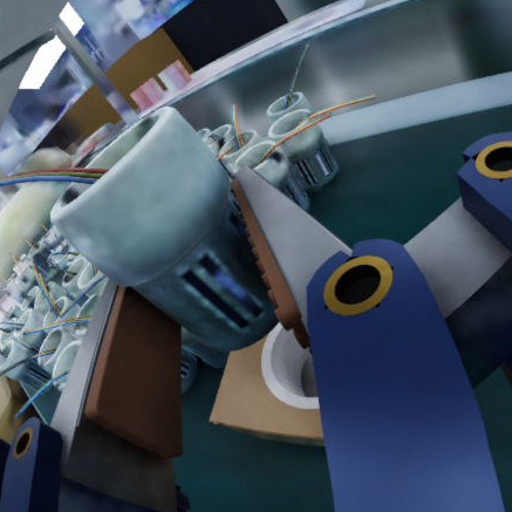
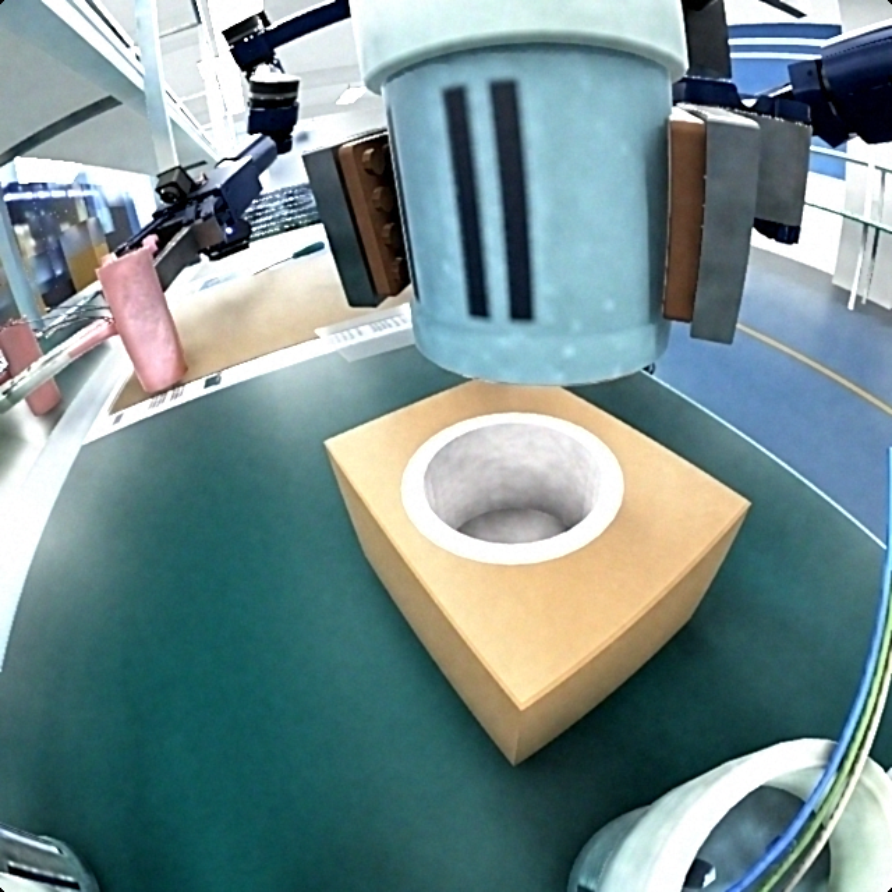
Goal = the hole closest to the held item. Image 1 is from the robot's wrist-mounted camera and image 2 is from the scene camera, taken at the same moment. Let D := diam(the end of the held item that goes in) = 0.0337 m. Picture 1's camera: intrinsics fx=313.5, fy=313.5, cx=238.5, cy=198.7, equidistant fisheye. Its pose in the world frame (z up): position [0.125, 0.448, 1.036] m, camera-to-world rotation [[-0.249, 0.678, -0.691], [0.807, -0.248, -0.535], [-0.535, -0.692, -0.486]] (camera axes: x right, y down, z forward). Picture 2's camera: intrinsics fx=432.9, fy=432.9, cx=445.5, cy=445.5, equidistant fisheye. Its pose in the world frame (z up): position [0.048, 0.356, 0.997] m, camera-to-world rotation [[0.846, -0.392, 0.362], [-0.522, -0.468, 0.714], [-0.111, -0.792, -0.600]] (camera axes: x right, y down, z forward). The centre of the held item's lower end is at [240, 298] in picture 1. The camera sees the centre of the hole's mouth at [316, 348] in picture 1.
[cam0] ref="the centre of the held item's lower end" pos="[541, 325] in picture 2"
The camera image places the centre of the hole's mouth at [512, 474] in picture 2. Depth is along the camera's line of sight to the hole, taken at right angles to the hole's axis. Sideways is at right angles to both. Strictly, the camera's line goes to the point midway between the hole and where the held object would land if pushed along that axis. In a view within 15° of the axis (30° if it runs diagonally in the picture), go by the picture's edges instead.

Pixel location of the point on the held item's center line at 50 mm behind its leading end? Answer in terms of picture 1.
[113, 166]
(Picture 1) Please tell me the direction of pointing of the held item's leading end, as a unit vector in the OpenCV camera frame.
[0.53, 0.70, 0.48]
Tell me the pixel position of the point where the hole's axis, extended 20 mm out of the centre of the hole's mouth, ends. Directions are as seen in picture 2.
[509, 383]
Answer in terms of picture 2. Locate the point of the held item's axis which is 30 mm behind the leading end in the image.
[527, 93]
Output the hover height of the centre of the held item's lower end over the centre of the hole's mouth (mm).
33.9 mm
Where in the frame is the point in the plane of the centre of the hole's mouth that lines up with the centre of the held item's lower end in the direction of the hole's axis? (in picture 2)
[538, 507]
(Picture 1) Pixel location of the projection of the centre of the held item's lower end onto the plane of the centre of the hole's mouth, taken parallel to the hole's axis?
[291, 344]
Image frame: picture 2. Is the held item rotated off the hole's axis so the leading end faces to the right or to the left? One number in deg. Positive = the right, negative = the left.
0
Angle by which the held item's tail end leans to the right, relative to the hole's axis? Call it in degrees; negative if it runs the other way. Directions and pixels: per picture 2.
0
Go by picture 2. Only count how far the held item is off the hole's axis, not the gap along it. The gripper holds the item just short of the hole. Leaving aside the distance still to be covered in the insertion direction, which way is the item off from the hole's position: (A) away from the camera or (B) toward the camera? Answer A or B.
B
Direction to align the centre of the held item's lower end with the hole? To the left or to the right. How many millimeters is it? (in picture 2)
left, 4.9 mm
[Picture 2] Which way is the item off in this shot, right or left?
It's off to the right.
